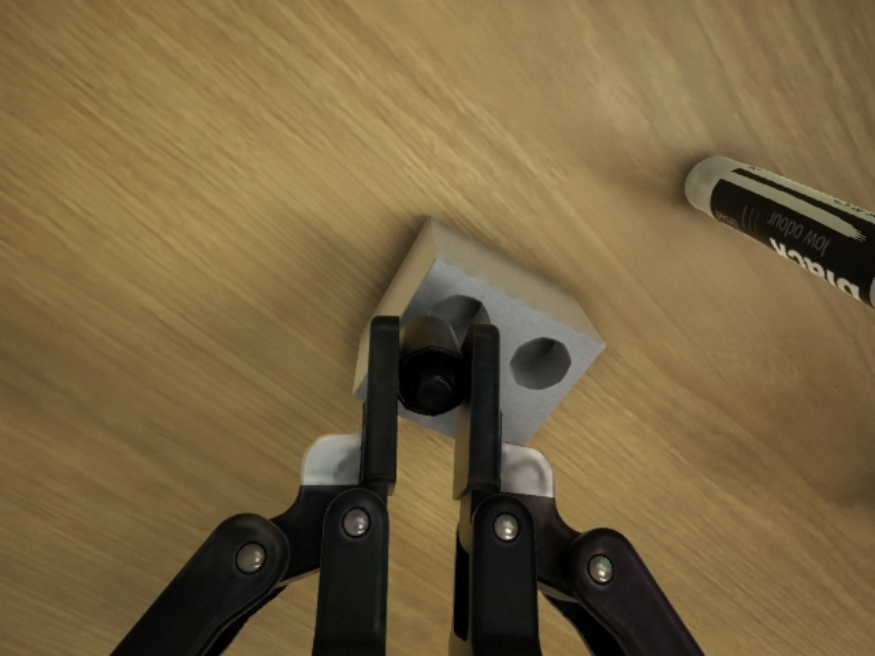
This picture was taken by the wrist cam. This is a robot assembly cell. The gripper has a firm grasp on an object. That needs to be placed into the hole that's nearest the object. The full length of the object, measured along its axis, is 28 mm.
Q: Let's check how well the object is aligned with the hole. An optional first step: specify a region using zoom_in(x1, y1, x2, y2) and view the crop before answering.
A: zoom_in(310, 250, 510, 450)
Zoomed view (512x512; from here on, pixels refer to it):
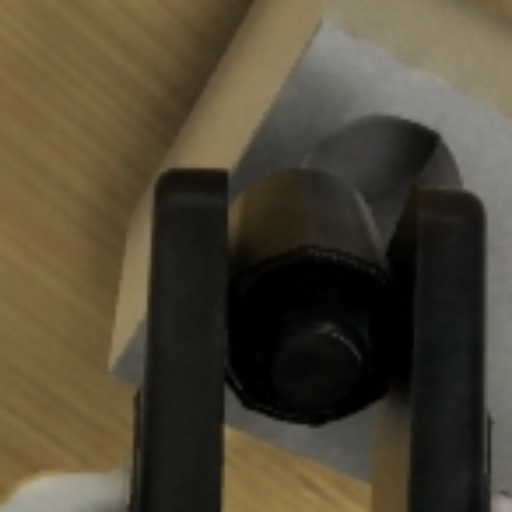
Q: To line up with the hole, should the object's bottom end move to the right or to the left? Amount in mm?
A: right, 9.3 mm
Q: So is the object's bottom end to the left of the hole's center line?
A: yes
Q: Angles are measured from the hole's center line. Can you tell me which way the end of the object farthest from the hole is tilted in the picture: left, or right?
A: Right
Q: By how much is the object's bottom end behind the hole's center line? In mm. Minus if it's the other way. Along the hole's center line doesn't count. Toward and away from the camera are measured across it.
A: -2.2
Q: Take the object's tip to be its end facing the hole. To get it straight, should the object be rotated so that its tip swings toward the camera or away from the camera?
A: Toward the camera
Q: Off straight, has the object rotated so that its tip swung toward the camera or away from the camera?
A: Away from the camera
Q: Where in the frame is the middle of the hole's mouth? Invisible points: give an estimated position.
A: (378, 190)
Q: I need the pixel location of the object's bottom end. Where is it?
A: (298, 237)
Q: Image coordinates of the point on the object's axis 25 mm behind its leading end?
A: (313, 353)
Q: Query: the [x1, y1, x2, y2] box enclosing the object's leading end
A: [221, 166, 375, 306]
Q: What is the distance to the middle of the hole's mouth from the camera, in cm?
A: 15.5 cm
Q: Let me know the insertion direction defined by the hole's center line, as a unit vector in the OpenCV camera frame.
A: [-0.06, -0.48, 0.88]
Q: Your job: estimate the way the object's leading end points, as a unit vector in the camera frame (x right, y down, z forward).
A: [-0.07, -0.39, 0.92]
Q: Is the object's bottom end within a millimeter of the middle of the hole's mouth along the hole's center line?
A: no
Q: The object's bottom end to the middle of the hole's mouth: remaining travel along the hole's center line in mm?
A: 12.1 mm
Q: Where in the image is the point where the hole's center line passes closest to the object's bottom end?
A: (388, 244)
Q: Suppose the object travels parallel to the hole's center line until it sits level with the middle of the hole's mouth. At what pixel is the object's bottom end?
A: (294, 184)
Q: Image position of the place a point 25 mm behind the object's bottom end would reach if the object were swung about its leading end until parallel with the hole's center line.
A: (309, 378)
